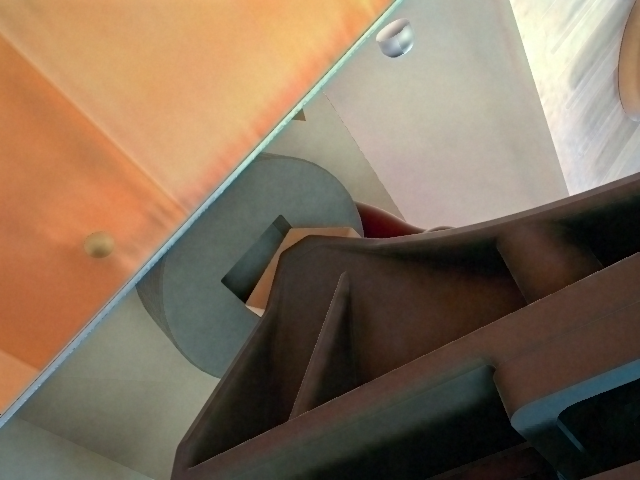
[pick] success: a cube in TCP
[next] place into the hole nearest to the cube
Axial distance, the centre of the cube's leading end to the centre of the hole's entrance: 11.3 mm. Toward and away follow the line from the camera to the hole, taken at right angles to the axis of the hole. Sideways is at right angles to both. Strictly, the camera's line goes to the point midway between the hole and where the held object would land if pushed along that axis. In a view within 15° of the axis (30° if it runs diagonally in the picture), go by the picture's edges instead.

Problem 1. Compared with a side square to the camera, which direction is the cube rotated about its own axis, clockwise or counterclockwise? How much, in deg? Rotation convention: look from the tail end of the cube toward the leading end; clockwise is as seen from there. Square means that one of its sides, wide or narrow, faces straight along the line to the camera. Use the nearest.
clockwise, 25 degrees
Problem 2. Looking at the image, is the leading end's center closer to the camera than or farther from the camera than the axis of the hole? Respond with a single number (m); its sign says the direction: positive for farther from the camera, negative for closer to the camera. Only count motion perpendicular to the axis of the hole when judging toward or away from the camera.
0.0026
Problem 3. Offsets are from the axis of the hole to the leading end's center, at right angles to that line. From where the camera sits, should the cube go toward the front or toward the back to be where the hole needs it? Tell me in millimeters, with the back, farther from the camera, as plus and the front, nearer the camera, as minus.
-2.6 mm
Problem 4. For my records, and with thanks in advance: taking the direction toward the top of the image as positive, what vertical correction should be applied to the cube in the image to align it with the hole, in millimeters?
+1.2 mm
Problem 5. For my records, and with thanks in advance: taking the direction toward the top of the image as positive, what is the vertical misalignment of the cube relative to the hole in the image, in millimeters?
-1.2 mm
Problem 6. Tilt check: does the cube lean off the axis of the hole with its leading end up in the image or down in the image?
down
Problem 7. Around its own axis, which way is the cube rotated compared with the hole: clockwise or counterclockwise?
counterclockwise
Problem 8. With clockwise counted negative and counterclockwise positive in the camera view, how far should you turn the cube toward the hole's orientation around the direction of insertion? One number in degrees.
-5°
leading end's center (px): [298, 290]
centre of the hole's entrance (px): [277, 274]
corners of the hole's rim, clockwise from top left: [280, 213], [326, 268], [274, 331], [219, 281]
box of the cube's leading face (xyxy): [243, 227, 345, 350]
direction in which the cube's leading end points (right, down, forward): [-0.63, -0.01, 0.78]
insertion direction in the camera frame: [-0.58, -0.23, 0.78]
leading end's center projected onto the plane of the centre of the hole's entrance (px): [281, 279]
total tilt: 13 degrees
